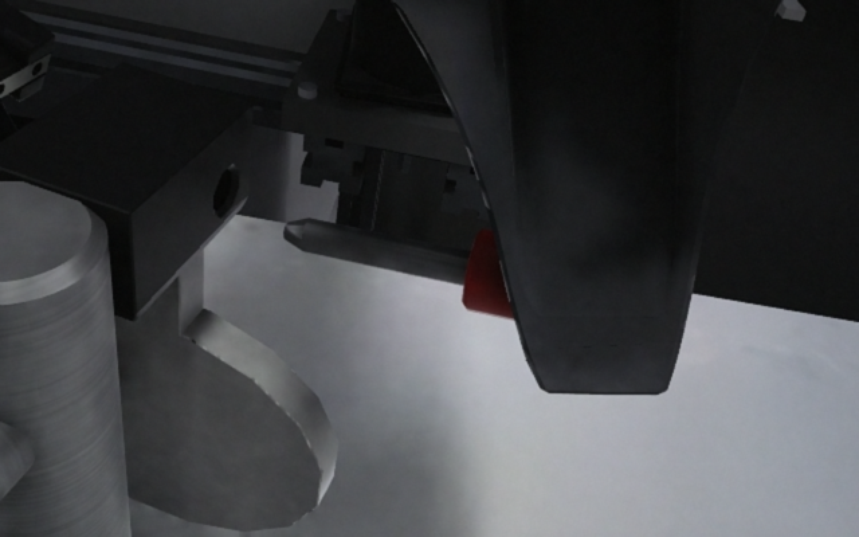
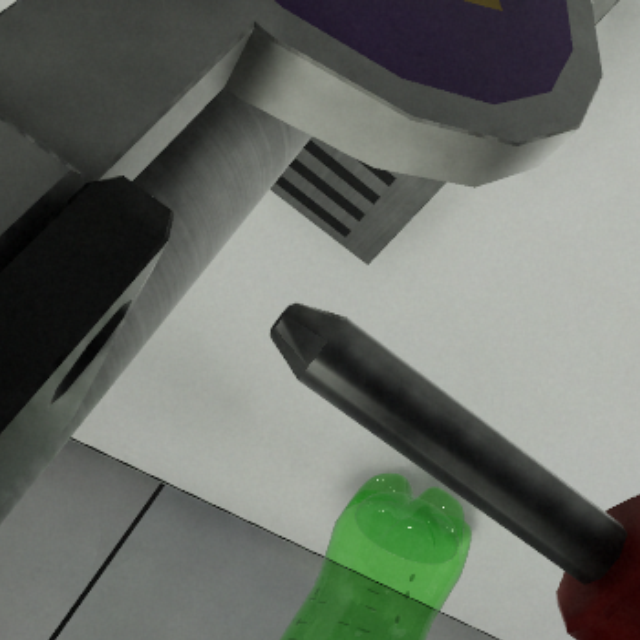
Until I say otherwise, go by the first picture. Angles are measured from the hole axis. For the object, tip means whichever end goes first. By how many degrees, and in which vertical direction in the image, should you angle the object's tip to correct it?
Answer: 7° up
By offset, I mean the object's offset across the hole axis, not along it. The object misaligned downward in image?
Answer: Yes
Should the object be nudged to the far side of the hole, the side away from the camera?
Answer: No
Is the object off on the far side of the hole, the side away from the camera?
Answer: Yes
